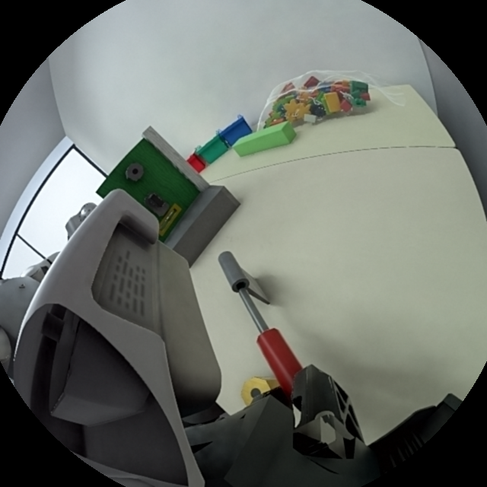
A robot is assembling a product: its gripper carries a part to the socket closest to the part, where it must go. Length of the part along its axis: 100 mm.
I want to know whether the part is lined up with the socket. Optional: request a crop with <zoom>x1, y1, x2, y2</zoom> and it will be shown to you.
<zoom>190, 230, 290, 330</zoom>
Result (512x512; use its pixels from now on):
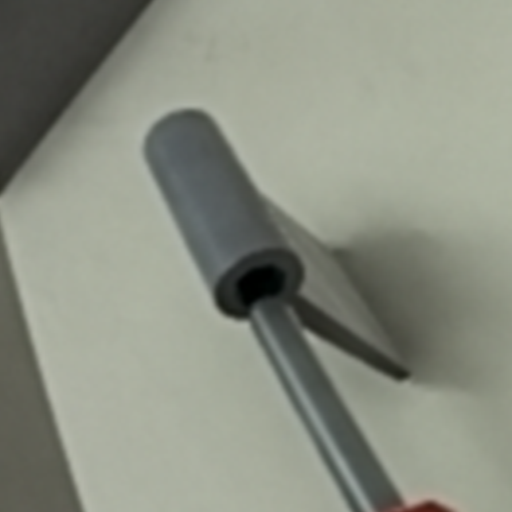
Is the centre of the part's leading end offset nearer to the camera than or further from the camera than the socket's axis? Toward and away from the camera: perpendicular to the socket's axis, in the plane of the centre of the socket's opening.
further
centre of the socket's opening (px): (260, 285)
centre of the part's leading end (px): (263, 305)
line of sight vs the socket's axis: 48°
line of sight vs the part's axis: 49°
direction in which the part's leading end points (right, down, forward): [-0.37, -0.48, 0.80]
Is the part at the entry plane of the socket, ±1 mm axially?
yes
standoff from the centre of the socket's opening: 0.3 mm
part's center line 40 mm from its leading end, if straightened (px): (364, 484)
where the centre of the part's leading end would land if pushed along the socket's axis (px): (262, 304)
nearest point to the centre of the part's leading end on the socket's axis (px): (260, 287)
